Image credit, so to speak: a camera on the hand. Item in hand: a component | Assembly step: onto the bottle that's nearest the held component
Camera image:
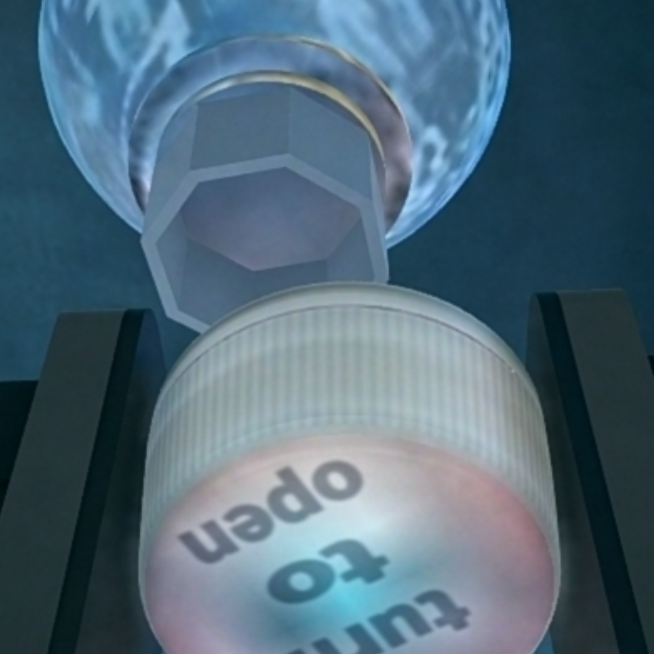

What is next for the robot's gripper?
Swing the component's tail end 6 deg to the far side, pivoting on its leading end. Shift the component 7.4 mm left and 5.7 mm to the far side. Then slide it straight on.
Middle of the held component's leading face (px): (348, 447)
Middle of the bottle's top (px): (266, 260)
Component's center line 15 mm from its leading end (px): (349, 582)
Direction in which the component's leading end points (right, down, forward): [0.01, -0.53, 0.85]
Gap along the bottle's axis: 33.4 mm
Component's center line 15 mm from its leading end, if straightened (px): (352, 596)
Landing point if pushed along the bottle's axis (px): (340, 214)
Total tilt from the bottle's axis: 6 deg
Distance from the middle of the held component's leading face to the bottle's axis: 9.4 mm
